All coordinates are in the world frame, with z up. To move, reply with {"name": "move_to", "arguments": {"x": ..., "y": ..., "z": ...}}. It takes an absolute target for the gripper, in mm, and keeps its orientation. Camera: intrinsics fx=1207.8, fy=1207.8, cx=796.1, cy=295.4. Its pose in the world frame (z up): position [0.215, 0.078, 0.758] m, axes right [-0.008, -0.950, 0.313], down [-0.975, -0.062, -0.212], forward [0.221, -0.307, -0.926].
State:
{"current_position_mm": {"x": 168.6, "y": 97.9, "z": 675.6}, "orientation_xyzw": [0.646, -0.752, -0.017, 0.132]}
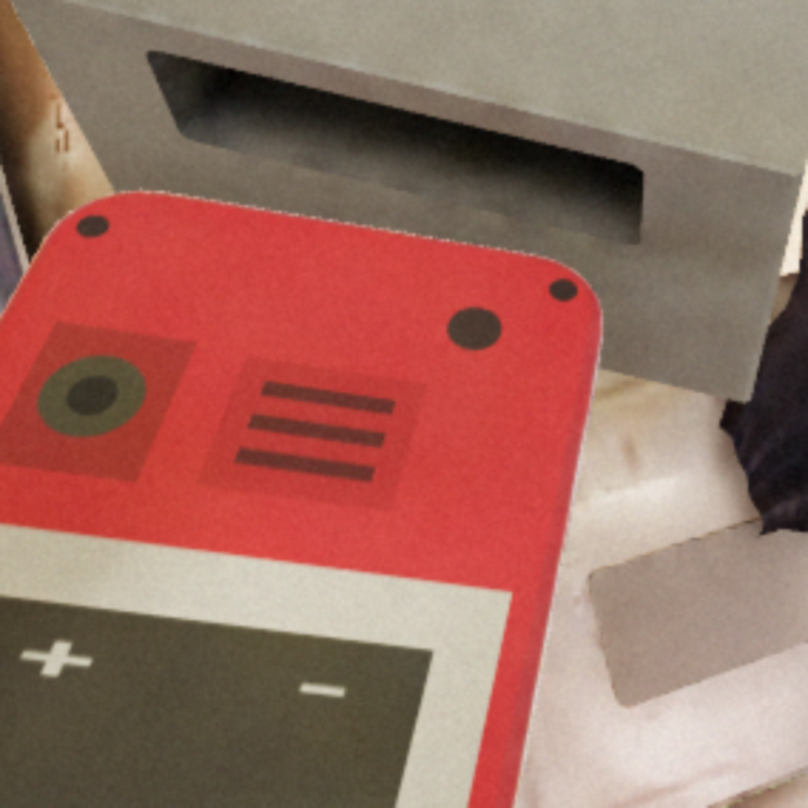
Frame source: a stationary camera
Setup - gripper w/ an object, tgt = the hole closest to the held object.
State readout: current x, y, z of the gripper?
{"x": 168.6, "y": 97.9, "z": 675.6}
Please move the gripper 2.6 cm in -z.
{"name": "move_to", "arguments": {"x": 168.6, "y": 97.9, "z": 649.6}}
